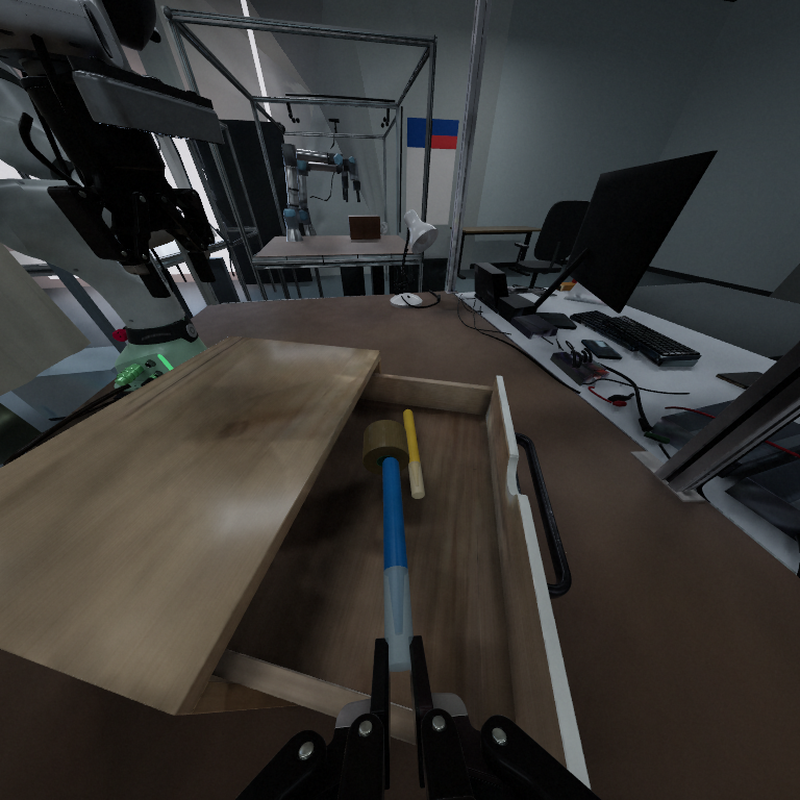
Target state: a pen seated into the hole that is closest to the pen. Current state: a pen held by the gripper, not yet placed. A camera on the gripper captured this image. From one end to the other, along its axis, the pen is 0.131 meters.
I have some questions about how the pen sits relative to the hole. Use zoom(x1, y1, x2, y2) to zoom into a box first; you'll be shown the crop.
zoom(330, 390, 440, 500)
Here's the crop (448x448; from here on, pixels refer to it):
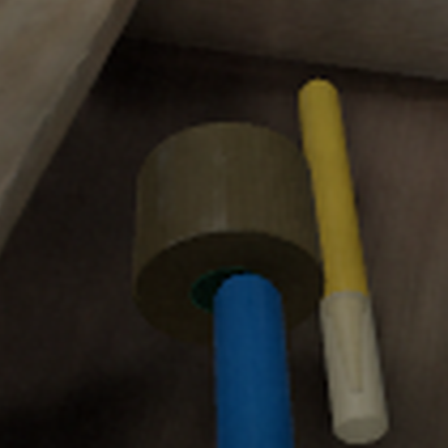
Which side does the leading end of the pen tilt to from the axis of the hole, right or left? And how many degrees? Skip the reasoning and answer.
Right, 1 deg
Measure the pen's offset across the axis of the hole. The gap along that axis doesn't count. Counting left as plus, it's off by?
-3.9 mm
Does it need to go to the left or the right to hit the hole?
left
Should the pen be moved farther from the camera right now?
Yes
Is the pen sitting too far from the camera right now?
No
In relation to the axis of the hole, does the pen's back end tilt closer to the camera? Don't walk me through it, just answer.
Yes
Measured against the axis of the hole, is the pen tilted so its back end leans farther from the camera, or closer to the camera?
Closer
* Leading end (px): (246, 291)
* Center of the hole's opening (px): (230, 292)
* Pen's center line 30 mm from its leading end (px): (251, 400)
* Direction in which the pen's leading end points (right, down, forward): [-0.07, -0.52, 0.85]
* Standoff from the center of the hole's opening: 9.2 mm
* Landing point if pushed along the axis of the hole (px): (244, 259)
